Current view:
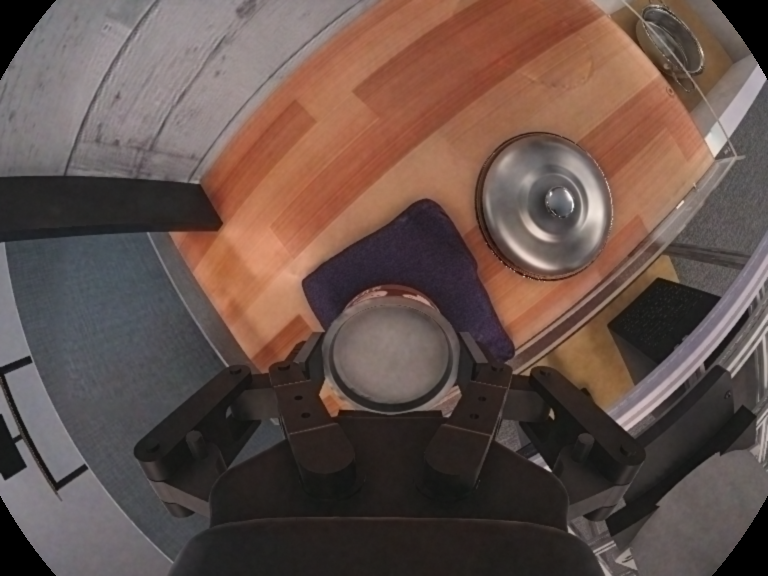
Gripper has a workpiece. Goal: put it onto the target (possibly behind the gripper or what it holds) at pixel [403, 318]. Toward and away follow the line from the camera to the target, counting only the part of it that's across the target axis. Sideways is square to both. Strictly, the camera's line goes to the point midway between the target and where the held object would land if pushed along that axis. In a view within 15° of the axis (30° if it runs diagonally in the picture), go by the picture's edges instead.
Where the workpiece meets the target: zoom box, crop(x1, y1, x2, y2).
crop(230, 90, 660, 520)
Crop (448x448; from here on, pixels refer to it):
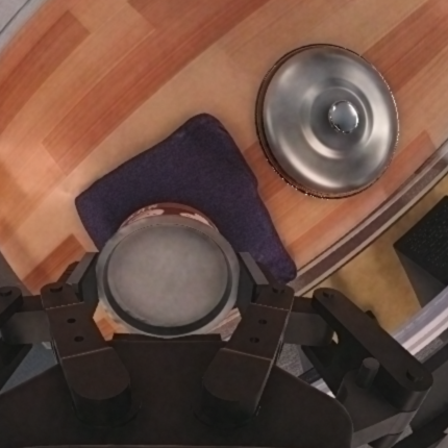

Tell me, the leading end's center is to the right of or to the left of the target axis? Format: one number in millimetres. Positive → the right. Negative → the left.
-0.9

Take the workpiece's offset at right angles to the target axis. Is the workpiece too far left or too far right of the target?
left

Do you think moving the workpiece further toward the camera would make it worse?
No

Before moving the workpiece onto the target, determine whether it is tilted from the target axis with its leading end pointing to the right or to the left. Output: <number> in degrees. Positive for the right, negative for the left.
-12

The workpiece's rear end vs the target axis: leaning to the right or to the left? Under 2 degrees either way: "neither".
Right

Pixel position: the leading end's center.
(167, 257)

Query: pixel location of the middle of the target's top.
(180, 238)

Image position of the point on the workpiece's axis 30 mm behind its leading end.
(167, 284)

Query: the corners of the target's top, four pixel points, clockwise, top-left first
(65, 192), (215, 105), (301, 282), (150, 340)

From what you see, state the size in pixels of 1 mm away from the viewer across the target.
1.7

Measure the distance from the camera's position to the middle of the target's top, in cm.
17.6 cm

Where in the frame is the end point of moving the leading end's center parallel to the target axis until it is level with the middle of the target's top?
(171, 251)

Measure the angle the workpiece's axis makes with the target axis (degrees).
12 degrees
